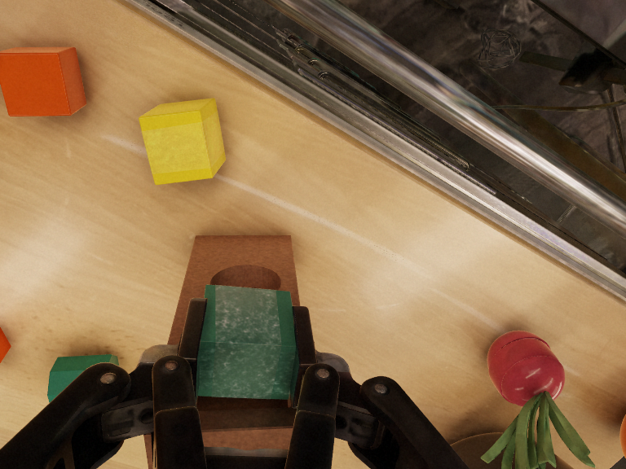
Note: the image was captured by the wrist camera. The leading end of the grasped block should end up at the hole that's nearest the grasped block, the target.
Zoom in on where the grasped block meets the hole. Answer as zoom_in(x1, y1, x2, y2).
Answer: zoom_in(130, 289, 310, 469)
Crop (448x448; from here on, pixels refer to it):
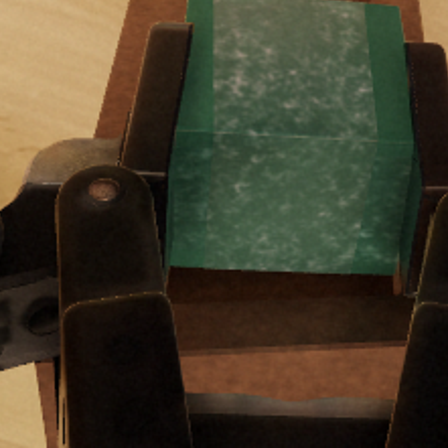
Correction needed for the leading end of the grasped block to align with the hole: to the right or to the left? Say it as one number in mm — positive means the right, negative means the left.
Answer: 0.1
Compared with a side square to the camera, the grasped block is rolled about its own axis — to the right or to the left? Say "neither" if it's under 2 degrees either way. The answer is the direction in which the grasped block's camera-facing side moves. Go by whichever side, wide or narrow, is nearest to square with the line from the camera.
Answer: right
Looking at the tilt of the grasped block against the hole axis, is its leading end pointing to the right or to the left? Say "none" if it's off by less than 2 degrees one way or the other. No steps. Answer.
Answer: left
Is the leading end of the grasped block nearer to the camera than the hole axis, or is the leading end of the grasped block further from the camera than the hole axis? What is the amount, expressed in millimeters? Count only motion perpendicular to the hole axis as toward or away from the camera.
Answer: nearer, 2.1 mm
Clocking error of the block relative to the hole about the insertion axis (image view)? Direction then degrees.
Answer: CCW 2 deg
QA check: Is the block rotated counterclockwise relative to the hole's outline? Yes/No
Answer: Yes
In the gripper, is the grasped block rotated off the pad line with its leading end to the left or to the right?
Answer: left
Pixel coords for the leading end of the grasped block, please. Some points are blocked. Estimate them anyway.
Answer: (278, 189)
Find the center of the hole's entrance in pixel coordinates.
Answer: (279, 208)
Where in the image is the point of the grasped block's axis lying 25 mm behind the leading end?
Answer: (296, 67)
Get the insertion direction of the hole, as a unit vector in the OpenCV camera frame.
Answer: [-0.05, 0.90, 0.44]
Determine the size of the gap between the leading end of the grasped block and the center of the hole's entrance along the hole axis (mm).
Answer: 6.0 mm
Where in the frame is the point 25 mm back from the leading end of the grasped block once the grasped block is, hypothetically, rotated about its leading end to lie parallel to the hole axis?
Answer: (275, 67)
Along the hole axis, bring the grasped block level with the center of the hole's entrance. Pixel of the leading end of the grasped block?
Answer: (279, 216)
